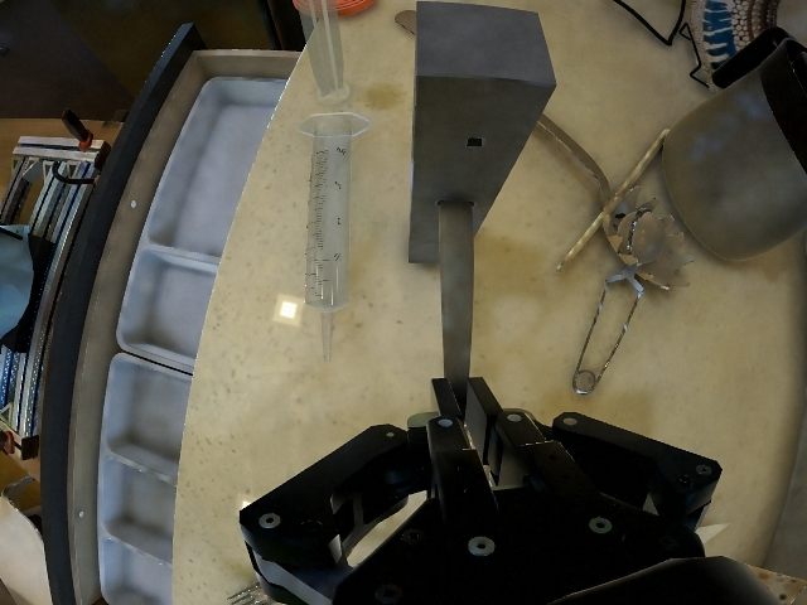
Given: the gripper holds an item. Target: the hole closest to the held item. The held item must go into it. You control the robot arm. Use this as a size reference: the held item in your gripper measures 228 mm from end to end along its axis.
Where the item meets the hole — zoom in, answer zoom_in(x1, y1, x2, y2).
zoom_in(400, 170, 560, 330)
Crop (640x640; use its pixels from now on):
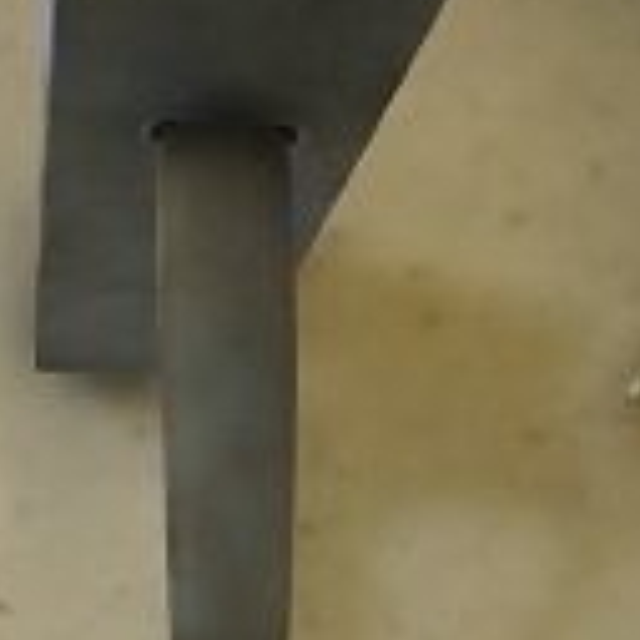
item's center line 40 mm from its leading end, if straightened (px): (229, 484)

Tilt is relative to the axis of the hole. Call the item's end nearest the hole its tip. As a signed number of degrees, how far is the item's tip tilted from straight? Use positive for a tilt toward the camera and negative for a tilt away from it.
+9°
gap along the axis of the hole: 0.2 mm
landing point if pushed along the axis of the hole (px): (223, 120)
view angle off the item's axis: 76°

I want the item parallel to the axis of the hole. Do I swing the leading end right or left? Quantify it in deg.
0°

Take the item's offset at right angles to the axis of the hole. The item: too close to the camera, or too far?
Too close

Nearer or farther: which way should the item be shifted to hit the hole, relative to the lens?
Farther
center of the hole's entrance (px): (224, 134)
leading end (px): (223, 122)
